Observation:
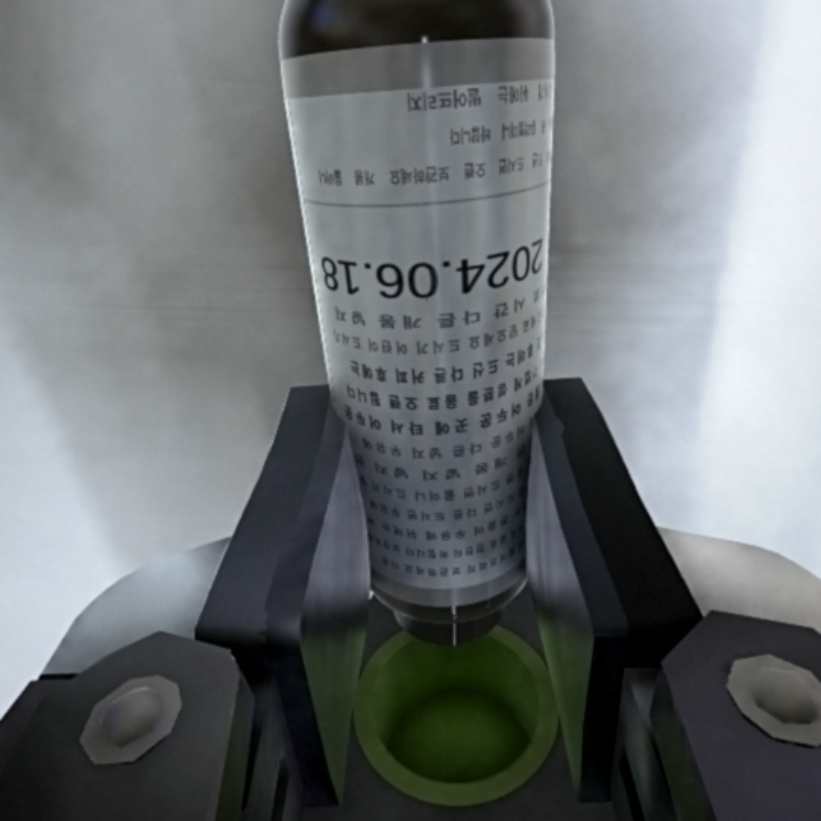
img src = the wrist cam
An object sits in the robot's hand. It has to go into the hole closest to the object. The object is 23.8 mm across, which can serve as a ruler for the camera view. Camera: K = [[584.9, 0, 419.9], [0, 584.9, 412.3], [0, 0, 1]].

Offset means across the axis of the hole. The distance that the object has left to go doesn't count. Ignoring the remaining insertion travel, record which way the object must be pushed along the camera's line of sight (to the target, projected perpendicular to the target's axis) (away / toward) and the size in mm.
Toward, 3.3 mm
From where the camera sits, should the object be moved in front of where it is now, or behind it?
in front
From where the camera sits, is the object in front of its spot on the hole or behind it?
behind
